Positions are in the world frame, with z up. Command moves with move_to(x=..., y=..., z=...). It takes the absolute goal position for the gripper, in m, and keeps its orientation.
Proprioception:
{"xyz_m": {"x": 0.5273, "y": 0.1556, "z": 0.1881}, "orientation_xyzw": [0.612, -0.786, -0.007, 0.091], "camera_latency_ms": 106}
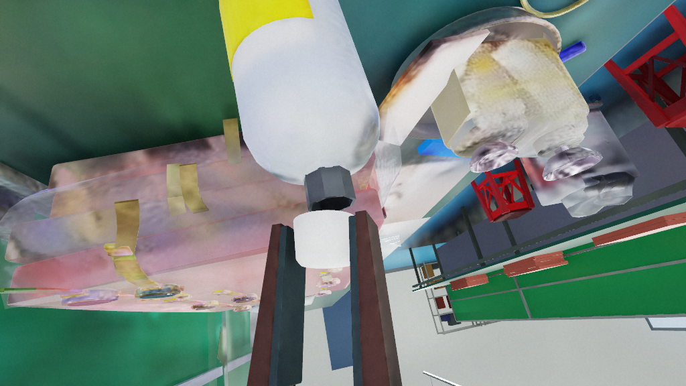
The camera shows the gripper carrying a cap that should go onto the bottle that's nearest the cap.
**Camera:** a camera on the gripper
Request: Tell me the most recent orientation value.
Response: [0.612, -0.786, -0.007, 0.091]
